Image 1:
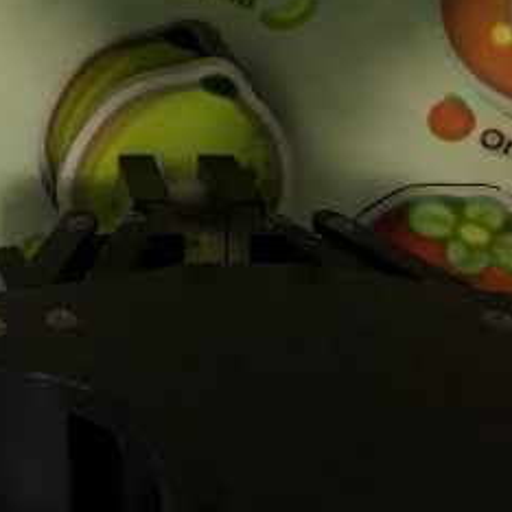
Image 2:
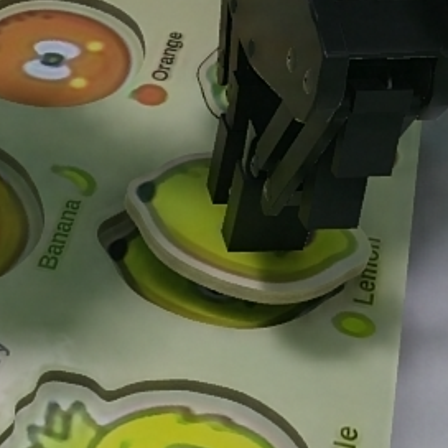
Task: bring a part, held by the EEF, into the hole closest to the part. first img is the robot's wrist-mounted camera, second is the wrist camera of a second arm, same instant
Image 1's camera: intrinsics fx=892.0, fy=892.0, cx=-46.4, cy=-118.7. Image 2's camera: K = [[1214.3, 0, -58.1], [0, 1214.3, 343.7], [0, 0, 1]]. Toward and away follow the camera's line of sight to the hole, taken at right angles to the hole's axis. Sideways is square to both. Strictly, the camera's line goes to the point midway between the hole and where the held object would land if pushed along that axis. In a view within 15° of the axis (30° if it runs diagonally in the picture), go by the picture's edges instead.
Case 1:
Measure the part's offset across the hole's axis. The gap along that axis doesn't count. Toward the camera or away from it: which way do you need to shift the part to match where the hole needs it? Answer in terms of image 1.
Toward
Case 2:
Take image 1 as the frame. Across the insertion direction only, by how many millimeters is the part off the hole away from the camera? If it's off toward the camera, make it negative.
+6.1 mm
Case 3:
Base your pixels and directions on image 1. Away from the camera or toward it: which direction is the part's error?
Away from the camera.
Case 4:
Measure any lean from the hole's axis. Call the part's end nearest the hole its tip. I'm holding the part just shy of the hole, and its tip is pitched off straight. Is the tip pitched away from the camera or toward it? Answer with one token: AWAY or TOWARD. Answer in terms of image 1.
TOWARD
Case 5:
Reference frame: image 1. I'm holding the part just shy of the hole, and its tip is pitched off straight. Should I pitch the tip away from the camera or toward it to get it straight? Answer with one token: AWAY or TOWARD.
AWAY
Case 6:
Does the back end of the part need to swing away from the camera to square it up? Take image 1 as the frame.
No
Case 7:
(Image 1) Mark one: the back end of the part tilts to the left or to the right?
left
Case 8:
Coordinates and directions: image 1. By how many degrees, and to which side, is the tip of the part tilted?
3° to the right
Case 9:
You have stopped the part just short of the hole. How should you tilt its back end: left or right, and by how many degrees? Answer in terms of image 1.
Right, 3°
